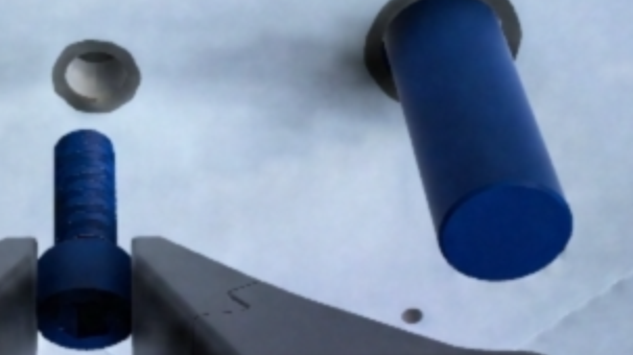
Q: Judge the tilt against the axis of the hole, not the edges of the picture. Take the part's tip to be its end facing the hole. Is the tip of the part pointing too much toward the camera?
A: Yes

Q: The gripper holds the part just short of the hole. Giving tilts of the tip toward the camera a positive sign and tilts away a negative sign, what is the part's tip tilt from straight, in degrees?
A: +9°

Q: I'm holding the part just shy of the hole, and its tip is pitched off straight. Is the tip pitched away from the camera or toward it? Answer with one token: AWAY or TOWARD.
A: TOWARD

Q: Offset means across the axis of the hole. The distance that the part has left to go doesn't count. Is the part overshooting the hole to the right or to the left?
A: left
